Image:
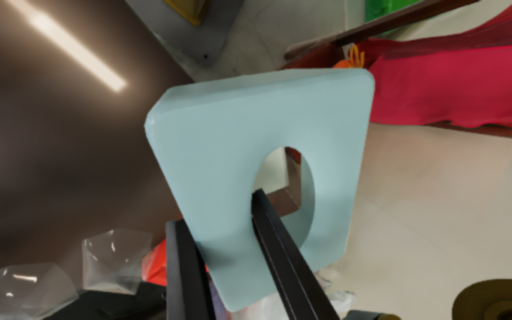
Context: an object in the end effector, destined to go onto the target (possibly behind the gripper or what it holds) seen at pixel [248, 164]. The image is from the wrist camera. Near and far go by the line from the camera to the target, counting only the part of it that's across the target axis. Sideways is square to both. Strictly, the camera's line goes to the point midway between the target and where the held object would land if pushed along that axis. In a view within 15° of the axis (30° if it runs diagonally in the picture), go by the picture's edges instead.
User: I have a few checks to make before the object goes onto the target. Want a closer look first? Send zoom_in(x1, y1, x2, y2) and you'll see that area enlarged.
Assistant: zoom_in(150, 20, 380, 250)
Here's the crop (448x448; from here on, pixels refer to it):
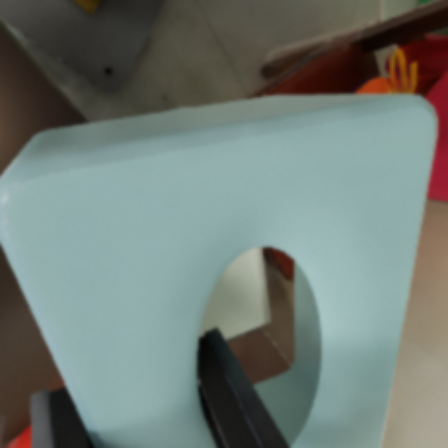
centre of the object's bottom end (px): (200, 289)
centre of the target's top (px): (191, 280)
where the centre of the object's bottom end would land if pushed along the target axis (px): (188, 273)
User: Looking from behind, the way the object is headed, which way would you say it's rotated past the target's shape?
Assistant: Clockwise.
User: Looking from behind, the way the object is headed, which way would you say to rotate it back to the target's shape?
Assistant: Counterclockwise.
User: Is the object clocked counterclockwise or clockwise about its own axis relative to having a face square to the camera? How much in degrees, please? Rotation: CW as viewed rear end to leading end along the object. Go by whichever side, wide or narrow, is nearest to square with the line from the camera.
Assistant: clockwise, 23°
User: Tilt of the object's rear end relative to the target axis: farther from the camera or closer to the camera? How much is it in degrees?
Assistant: closer, 1°
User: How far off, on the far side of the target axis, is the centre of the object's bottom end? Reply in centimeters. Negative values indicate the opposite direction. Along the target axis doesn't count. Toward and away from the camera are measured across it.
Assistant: -0.46
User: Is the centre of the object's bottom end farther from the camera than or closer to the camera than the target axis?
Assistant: closer
